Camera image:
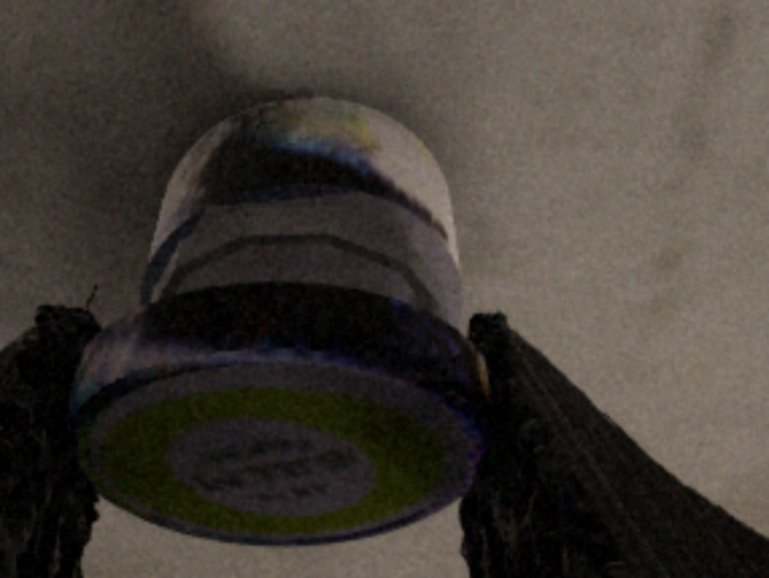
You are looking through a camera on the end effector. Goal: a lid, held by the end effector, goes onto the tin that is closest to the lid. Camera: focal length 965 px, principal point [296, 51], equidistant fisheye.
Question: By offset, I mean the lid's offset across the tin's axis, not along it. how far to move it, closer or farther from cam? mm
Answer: farther, 9 mm
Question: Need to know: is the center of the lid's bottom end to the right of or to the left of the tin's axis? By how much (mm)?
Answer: 2 mm left
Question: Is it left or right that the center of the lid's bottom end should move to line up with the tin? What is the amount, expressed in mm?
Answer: 2 mm right
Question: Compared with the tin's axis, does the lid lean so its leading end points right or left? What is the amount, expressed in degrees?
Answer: 1.3 deg left
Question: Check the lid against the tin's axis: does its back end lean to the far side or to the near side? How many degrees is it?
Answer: 8.6 deg to the far side
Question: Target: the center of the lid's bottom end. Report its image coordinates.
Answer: [277, 407]
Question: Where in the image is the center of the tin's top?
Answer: [297, 346]
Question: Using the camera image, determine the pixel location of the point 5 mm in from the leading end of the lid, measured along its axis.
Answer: [276, 452]
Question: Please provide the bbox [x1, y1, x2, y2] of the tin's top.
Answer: [149, 233, 448, 436]
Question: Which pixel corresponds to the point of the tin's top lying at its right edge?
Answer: [448, 353]
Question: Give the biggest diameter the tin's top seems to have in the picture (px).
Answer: 299
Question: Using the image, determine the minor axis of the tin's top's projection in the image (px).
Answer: 202
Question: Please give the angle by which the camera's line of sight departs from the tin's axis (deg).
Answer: 47.0
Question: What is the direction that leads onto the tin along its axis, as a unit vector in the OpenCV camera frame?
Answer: [0.04, -0.49, 0.87]
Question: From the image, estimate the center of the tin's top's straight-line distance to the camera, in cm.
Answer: 11.4 cm
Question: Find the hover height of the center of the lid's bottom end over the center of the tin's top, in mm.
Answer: 17
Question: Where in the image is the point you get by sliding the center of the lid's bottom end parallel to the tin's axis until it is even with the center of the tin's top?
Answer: [286, 289]
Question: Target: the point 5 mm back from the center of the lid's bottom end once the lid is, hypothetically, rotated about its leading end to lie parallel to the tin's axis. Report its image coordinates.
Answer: [275, 448]
